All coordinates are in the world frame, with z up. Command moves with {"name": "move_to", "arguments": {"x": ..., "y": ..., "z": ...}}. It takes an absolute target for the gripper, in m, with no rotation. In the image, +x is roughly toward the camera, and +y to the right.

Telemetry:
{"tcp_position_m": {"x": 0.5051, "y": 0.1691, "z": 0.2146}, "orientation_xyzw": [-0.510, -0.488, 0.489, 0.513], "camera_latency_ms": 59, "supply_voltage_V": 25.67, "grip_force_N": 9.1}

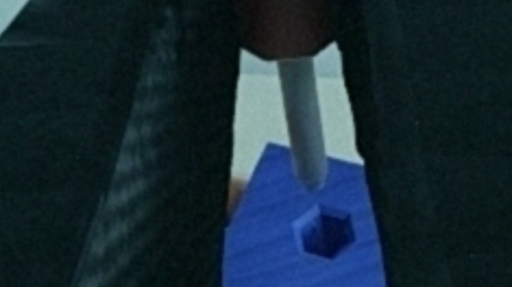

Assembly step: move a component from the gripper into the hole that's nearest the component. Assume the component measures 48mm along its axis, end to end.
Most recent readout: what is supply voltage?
25.67 V

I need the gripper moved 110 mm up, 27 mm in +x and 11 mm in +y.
{"name": "move_to", "arguments": {"x": 0.5321, "y": 0.1801, "z": 0.3246}}

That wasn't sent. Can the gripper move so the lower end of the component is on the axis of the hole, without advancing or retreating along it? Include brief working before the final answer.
Now at {"x": 0.5051, "y": 0.1691, "z": 0.2146}
Move by {"x": 0.0034, "y": 0.0005, "z": 0.0000}
x: 0.5051 + 0.0034 = 0.5085
y: 0.1691 + 0.0005 = 0.1696
z: 0.2146 + 0.0000 = 0.2146
Answer: {"name": "move_to", "arguments": {"x": 0.5085, "y": 0.1696, "z": 0.2146}}
